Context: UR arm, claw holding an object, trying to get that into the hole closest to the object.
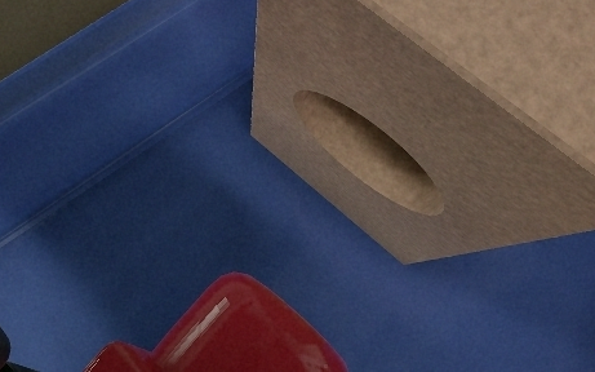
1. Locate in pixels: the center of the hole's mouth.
[363, 153]
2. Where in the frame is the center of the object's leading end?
[296, 315]
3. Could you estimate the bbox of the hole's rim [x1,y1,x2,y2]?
[292, 90, 443, 215]
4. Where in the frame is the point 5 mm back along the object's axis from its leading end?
[275, 341]
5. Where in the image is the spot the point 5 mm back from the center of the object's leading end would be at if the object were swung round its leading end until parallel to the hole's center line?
[275, 341]
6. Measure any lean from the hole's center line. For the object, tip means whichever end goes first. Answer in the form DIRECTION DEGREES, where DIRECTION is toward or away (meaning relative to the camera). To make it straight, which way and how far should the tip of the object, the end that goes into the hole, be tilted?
toward 2
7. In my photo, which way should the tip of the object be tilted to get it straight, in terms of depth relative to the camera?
Toward the camera
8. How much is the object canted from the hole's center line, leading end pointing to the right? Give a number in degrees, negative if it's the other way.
0
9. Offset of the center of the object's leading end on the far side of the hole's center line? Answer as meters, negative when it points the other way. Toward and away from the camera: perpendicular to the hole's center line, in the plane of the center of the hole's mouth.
-0.0004
